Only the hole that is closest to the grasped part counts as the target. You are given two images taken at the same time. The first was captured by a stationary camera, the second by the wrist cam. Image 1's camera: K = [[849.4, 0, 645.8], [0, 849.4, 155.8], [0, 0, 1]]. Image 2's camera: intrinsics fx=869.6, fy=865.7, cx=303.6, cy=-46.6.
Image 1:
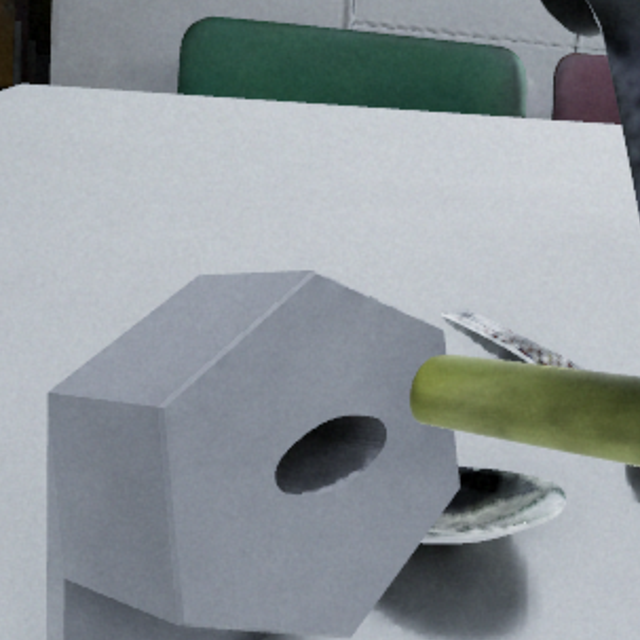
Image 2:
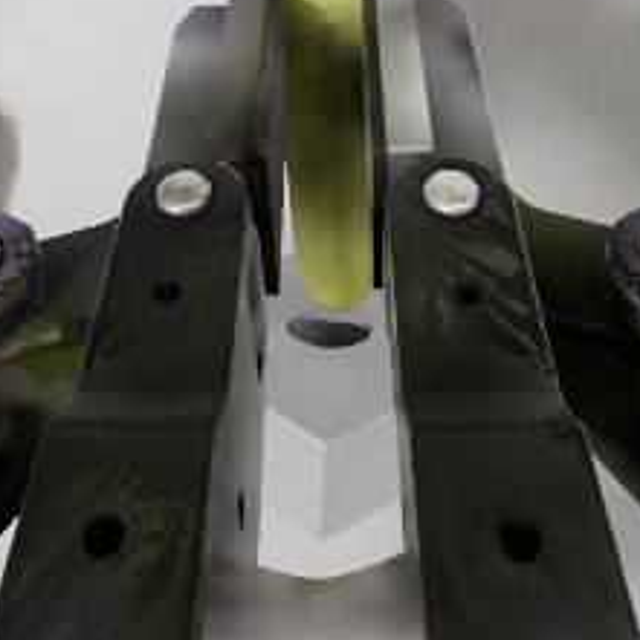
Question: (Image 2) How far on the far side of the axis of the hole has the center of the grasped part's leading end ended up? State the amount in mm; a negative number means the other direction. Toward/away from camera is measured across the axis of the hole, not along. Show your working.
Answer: Image 2: leading end at (337, 294), hole at (329, 328)
Image 1: leading end at (434, 387), hole at (334, 453)
Let g be the gap along the axis, d the offset away from image 2's camera, and s the offset to the right in image 2
s ≈ 1.0 mm
In image 2 it looks 5.2 mm out along the axis: 0.62 g + 0.78 d = 5.2
In image 1 it looks -8.1 mm across the axis (down is positive): 0.91 d + 0.4 s = -8.1
Solving: g = 20.1 mm, d = -9.3 mm
=> -9.3

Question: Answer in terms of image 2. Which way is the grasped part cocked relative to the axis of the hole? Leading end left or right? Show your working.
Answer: Leading end at (337, 294)
50 mm back along its center line: (324, 23)
If it were straight, that would be at (353, 39)
The difference has a component of 30.4 px left
At about 7.25 px/mm, that's 30.4 / 7.25 = 4.2 mm
Its rear end leans asin(4.2 / 50) = 5° that way, so its leading end points right
=> right

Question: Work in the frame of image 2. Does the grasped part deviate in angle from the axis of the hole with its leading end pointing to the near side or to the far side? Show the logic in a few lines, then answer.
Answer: If it were straight, the grasped part would be seen about 40° from end-on
It's seen about 45° from end-on
Its rear end leans 45 - 40 = 5° to the far side, so its leading end points to the near side
=> near side
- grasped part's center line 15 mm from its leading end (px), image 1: (547, 404)
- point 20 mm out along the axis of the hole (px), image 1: (447, 471)
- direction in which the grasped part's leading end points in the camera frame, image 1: [-0.87, 0.02, 0.50]
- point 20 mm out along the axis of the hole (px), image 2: (334, 250)
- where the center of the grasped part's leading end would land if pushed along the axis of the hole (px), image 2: (332, 374)
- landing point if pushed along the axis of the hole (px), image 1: (321, 378)

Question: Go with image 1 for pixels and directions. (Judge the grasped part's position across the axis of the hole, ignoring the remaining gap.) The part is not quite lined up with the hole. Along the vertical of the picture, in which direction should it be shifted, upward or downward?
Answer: Downward

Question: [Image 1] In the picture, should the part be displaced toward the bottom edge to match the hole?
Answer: Yes

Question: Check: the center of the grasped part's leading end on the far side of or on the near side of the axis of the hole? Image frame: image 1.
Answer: near side

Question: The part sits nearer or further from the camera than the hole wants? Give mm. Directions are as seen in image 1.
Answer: Nearer, 4.2 mm.
